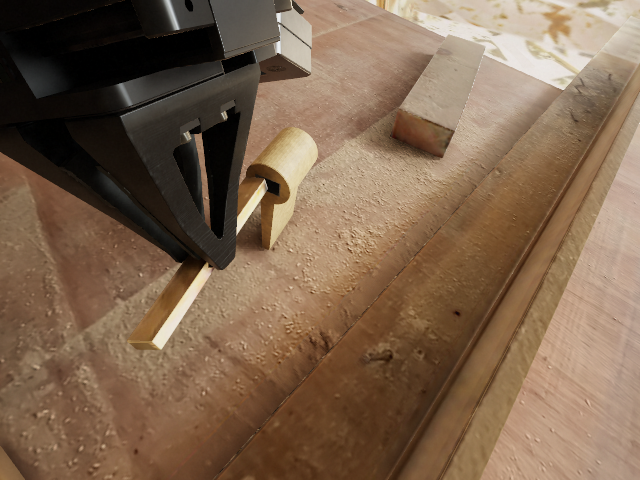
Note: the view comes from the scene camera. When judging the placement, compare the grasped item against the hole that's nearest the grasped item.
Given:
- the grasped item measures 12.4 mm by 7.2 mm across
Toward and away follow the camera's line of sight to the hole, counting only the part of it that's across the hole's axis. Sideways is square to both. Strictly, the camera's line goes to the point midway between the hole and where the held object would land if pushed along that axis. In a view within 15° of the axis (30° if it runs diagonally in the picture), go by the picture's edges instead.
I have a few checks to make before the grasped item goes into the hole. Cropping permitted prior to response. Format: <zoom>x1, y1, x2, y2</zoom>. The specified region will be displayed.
<zoom>220, 130, 320, 230</zoom>
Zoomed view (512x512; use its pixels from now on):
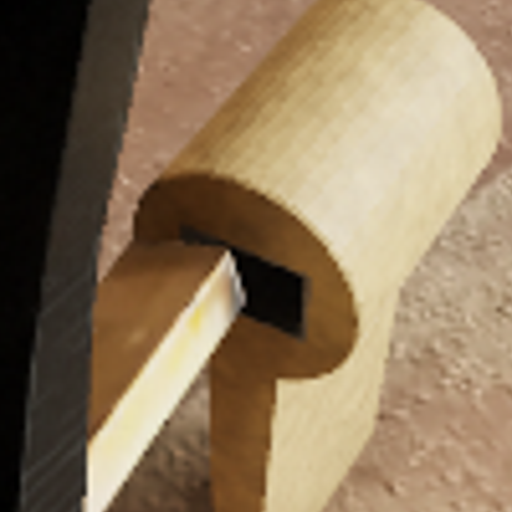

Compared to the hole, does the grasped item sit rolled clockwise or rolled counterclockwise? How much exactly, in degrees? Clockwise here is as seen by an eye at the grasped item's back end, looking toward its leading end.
Counterclockwise, 19 degrees

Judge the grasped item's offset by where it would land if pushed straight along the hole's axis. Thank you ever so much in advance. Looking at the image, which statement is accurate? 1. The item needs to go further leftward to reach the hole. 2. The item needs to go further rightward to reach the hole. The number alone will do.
2

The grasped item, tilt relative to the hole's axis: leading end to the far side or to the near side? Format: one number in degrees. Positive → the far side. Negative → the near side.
3
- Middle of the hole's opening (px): (243, 283)
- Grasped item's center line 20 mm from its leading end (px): (107, 387)
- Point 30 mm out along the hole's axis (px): (99, 466)
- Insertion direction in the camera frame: [0.39, -0.70, 0.60]
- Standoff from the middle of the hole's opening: 3 mm
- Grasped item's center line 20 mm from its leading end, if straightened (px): (93, 385)
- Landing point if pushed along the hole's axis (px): (203, 251)
